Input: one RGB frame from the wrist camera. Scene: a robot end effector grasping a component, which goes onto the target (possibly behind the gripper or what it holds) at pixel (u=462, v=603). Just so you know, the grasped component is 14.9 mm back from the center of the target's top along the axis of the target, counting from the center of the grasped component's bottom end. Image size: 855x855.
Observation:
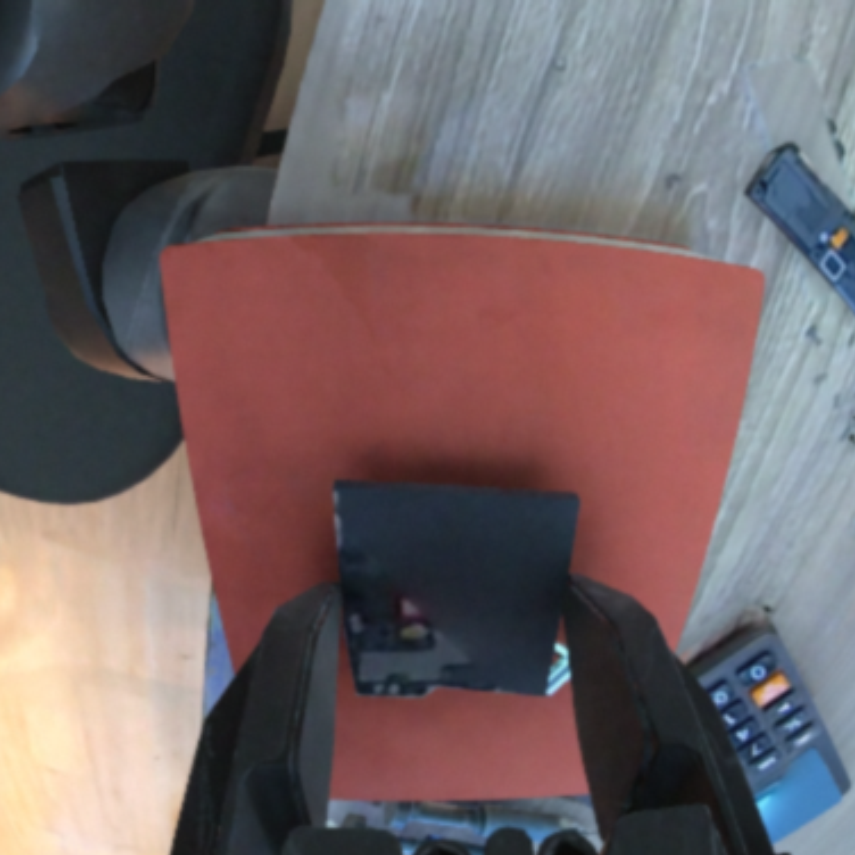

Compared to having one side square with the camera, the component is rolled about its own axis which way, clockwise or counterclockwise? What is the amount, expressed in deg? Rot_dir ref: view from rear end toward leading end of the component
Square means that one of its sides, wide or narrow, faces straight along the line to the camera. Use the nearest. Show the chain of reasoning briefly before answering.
Across its leading end, its midline runs from (343, 602) to (567, 601)
Square to the camera, that would run from (345, 613) to (568, 590)
So it's rolled about 8° clockwise
Answer: Clockwise, 8 deg

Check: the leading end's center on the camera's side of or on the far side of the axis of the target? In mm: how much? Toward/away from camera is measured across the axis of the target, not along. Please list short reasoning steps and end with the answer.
Leading end at (457, 602), target at (462, 603)
Gap along the axis ≈ 14.9 mm
Pushed straight on, it lands at (452, 560)
Its miss has a component of 44.2 px towards the camera
Scale that way ≈ 3.57 px/mm
Offset = 44.2 / 3.57 = 12.4 mm
Answer: Camera's side, 12.4 mm

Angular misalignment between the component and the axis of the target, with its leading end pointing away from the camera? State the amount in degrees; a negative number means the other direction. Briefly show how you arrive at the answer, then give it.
If it were straight, the component would be seen about 38° from end-on
It's seen about 45° from end-on
Its rear end leans 45 - 38 = 7° away from the camera, so its leading end points towards the camera
Answer: -7

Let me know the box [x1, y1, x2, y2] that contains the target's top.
[155, 246, 770, 800]

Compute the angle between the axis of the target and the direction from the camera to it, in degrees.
38 deg

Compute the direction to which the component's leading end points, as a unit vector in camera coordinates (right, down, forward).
[-0.01, -0.64, 0.77]
